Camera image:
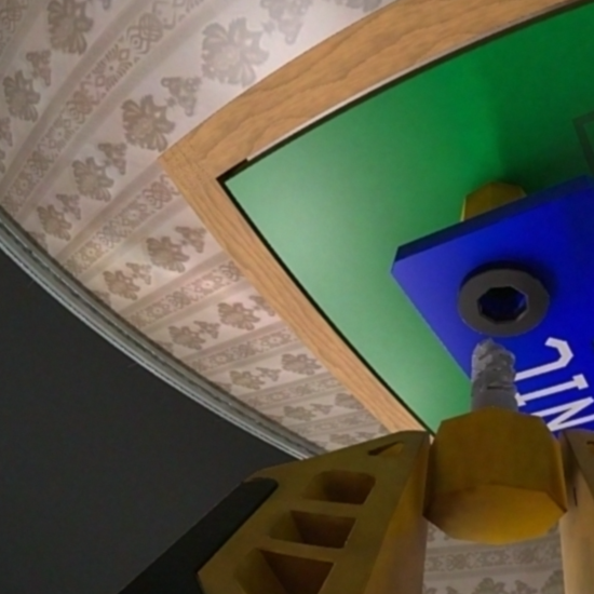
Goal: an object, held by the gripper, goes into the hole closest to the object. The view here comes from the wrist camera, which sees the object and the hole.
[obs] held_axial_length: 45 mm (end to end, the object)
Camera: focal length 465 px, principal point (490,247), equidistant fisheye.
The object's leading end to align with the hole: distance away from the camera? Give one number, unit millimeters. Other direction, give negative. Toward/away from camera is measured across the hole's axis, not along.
-3.2

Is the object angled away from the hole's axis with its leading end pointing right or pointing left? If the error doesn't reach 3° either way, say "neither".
neither

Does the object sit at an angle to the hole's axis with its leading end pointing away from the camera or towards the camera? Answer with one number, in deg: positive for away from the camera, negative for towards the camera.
5
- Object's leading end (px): (493,351)
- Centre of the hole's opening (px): (503,305)
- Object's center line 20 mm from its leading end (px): (493,414)
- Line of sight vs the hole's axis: 42°
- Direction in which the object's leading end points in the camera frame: [0.00, -0.50, 0.87]
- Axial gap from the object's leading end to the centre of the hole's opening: 12.9 mm
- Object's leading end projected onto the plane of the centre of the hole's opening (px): (493,314)
